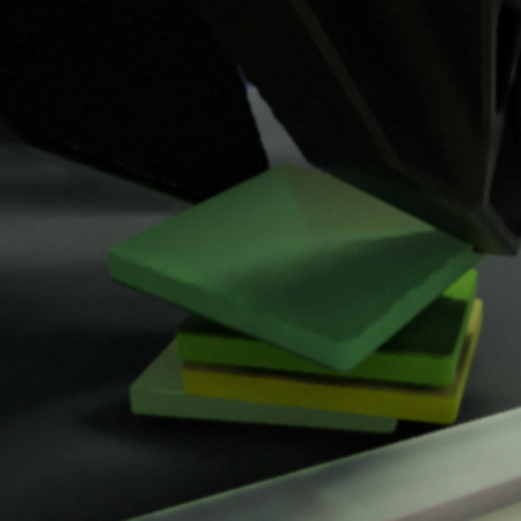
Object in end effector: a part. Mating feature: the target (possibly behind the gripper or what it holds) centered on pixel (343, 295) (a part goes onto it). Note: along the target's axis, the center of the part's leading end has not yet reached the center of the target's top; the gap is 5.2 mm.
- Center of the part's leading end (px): (310,265)
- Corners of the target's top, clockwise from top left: (170,328), (262,251), (479,268), (453,355)
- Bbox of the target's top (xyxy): [170, 251, 479, 355]
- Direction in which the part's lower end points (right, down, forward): [-0.05, 0.84, 0.54]
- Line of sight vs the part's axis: 61°
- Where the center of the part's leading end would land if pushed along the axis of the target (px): (310,314)
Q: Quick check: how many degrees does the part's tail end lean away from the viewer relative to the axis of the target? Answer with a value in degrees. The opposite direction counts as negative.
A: -11
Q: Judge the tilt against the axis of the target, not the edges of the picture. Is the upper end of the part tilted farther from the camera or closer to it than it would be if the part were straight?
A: closer
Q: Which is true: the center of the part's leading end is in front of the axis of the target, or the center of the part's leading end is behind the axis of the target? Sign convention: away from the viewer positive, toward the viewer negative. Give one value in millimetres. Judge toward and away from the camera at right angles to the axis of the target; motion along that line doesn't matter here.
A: -6
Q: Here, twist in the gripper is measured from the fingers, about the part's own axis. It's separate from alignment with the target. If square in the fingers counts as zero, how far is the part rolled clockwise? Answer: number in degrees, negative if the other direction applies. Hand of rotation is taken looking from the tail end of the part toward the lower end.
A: -2
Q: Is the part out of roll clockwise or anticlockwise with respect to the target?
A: Clockwise
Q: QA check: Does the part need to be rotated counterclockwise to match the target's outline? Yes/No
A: Yes
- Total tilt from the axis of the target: 11°
